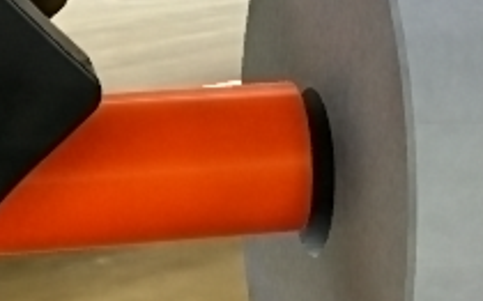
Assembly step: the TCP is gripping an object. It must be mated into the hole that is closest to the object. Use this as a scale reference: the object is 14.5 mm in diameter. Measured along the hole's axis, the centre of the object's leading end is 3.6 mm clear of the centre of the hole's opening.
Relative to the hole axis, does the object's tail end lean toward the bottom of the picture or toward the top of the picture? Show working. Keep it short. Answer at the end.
Leading end at (296, 155)
20 mm back along its center line: (90, 171)
If it were straight, that would be at (91, 162)
The difference has a component of 9.0 px toward the bottom of the picture
At about 10.64 px/mm, that's 9.0 / 10.64 = 0.8 mm
Its tail end leans asin(0.8 / 20) = 2° that way, so its leading end points toward the top of the picture
Final answer: down
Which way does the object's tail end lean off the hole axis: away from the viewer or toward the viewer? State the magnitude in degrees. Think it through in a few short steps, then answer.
If it were straight, the object would be seen about 75° from end-on
It's seen about 78° from end-on
Its tail end leans 78 - 75 = 3° away from the viewer, so its leading end points toward the viewer
Final answer: away, 3 degrees
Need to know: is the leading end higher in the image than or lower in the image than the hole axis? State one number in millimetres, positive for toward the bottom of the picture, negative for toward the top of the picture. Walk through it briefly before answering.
Leading end at (296, 155), hole at (311, 171)
Gap along the axis ≈ 3.6 mm
Pushed straight in, it lands at (332, 154)
Its miss has a component of 16.1 px toward the top of the picture
Scale that way ≈ 10.05 px/mm
Offset = 16.1 / 10.05 = 1.6 mm
Final answer: -1.6
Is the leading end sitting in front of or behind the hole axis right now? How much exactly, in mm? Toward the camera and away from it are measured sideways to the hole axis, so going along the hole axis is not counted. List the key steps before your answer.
Leading end at (296, 155), hole at (311, 171)
Gap along the axis ≈ 3.6 mm
Pushed straight in, it lands at (332, 154)
Its miss has a component of 21.5 px toward the viewer
Scale that way ≈ 2.76 px/mm
Offset = 21.5 / 2.76 = 7.8 mm
Final answer: in front, 7.8 mm
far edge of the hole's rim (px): (289, 171)
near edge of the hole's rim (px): (334, 171)
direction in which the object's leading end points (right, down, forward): [0.96, -0.04, 0.28]
